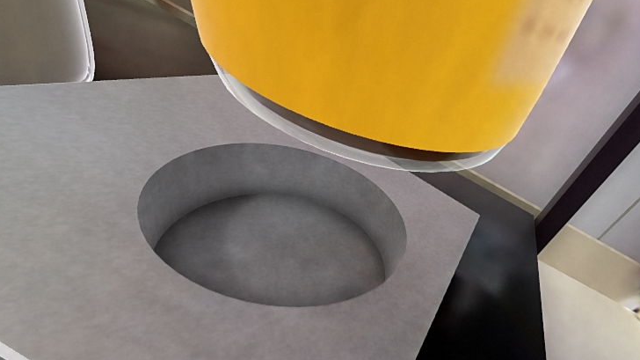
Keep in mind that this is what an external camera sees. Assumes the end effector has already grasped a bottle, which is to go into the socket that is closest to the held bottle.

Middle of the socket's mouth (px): [299, 208]
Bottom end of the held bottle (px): [379, 97]
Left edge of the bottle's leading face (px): [228, 52]
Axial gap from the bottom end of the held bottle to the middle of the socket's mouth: 31.9 mm
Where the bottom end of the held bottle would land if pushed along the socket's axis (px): [339, 219]
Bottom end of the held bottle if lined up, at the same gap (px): [328, 75]
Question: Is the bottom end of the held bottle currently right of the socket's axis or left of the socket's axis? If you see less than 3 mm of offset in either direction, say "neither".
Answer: Right
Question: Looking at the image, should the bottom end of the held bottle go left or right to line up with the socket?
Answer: Left
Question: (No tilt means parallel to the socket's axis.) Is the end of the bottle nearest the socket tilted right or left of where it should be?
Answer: right
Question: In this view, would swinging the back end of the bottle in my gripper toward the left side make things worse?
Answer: Yes
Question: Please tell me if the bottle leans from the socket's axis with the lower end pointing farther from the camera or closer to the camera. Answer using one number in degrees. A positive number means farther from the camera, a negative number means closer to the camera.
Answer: 4
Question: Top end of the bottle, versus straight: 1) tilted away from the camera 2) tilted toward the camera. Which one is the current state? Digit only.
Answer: 2
